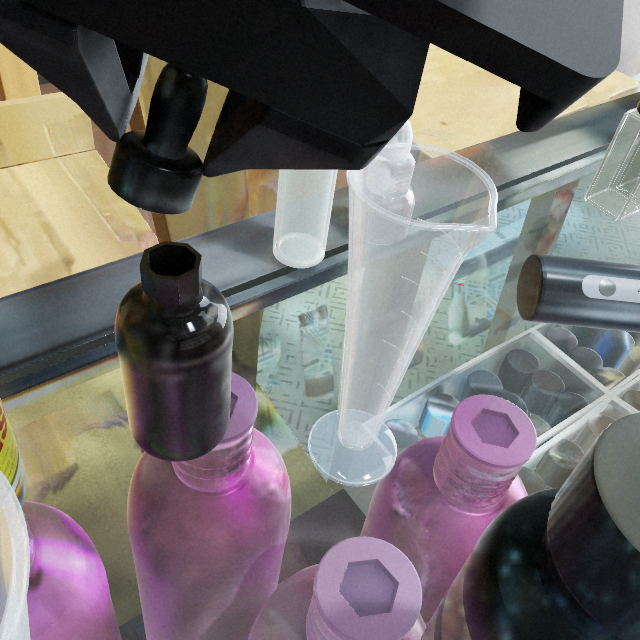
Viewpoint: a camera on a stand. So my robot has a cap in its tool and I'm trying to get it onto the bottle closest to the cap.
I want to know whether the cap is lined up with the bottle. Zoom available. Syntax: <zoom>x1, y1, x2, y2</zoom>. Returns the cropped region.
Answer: <zoom>0, 20, 370, 390</zoom>
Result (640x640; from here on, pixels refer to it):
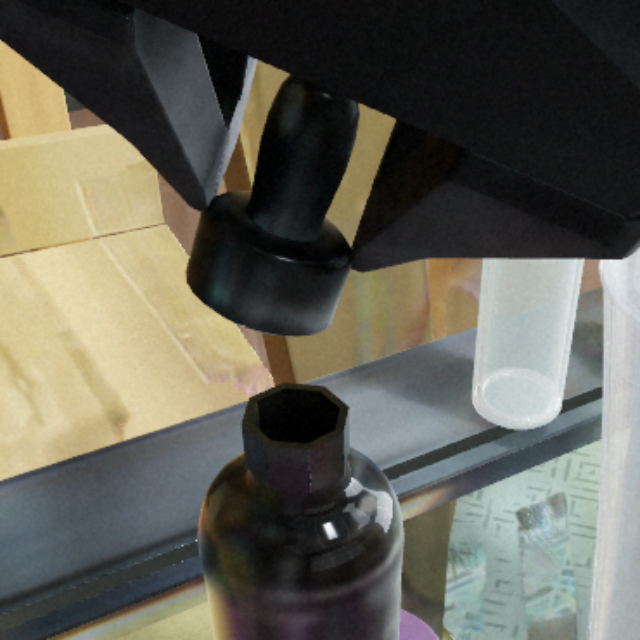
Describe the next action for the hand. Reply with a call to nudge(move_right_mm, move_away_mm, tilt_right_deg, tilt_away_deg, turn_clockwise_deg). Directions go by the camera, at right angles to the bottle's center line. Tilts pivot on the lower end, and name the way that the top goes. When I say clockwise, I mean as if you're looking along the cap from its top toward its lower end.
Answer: nudge(4.3, -3.2, -19, -5, 0)
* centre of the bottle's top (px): [295, 415]
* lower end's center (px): [259, 300]
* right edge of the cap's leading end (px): [331, 318]
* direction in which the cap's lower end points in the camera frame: [-0.40, 0.75, 0.53]
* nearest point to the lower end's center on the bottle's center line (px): [289, 311]
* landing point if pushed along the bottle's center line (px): [267, 403]
